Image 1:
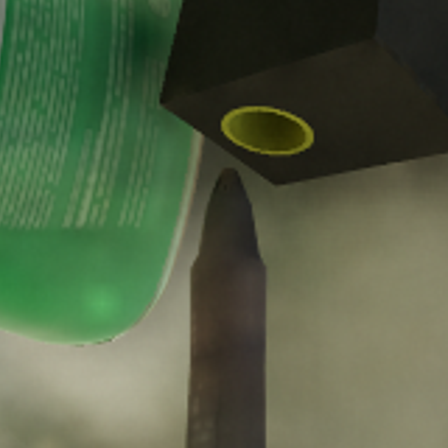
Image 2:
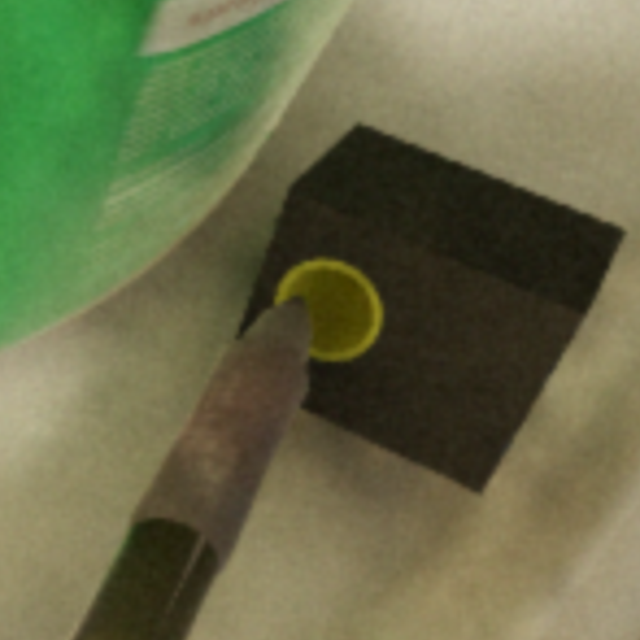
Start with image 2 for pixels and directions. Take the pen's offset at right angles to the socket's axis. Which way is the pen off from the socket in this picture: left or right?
left
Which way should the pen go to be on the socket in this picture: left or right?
right
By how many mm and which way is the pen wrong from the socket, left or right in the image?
1.6 mm left
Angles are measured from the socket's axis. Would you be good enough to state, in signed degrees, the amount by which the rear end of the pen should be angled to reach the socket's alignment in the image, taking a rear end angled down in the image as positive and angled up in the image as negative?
-7°
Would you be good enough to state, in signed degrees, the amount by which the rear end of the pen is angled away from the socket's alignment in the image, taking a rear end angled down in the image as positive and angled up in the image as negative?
+7°
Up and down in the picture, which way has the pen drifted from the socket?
Up
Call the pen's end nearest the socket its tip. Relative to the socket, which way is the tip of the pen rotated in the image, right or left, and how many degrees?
Left, 6 degrees
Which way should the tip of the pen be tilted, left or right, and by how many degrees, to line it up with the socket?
Right, 6 degrees
